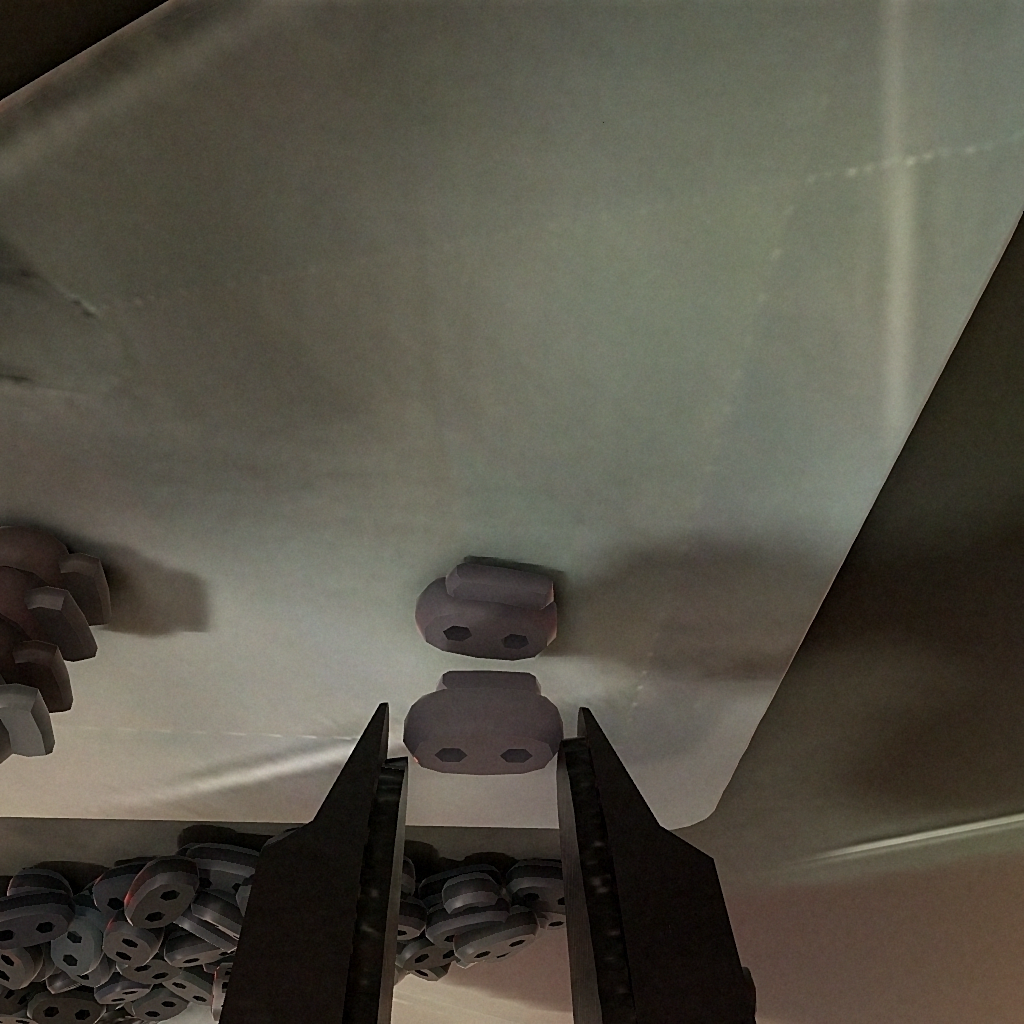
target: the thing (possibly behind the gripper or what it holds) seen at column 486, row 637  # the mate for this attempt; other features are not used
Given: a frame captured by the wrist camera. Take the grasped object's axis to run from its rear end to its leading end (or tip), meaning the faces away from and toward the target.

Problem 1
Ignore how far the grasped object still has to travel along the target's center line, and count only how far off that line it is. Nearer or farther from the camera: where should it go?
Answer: farther
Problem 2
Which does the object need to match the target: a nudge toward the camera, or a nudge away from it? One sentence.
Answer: It needs a nudge away from the camera.
